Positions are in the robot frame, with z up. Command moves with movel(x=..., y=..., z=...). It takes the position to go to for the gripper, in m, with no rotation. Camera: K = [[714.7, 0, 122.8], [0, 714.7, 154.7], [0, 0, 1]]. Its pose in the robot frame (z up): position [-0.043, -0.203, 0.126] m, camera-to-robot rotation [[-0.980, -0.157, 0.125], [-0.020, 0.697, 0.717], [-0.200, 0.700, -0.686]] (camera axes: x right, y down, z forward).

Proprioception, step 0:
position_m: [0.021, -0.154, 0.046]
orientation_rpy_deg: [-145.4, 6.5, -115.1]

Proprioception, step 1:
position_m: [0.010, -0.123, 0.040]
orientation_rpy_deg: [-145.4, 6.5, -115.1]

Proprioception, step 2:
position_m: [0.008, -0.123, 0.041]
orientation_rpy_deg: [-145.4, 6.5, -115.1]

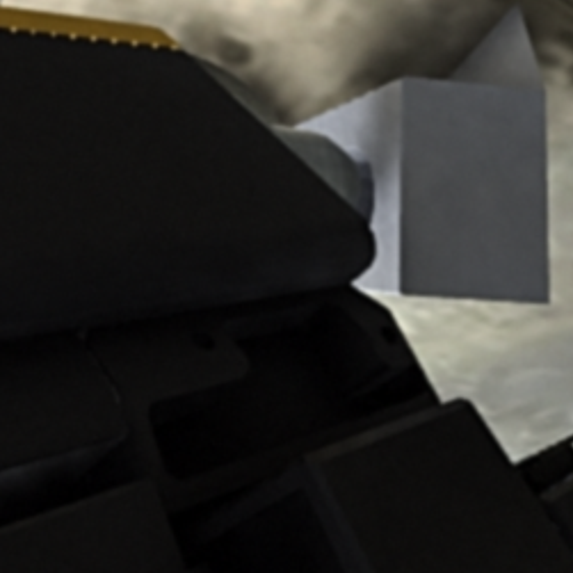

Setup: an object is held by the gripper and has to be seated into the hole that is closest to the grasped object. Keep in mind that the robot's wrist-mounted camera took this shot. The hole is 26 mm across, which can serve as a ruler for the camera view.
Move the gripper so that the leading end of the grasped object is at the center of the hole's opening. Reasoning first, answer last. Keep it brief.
Now at [0.008, -0.123, 0.041]
Move by [-0.006, 0.007, -0.002]
x: 0.008 - 0.006 = 0.002
y: -0.123 + 0.007 = -0.116
z: 0.041 - 0.002 = 0.039
Answer: movel(x=0.002, y=-0.116, z=0.039)
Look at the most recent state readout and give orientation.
[-145.4, 6.5, -115.1]
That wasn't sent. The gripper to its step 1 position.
movel(x=0.010, y=-0.123, z=0.040)
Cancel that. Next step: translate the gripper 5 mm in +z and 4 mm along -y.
movel(x=0.008, y=-0.127, z=0.046)
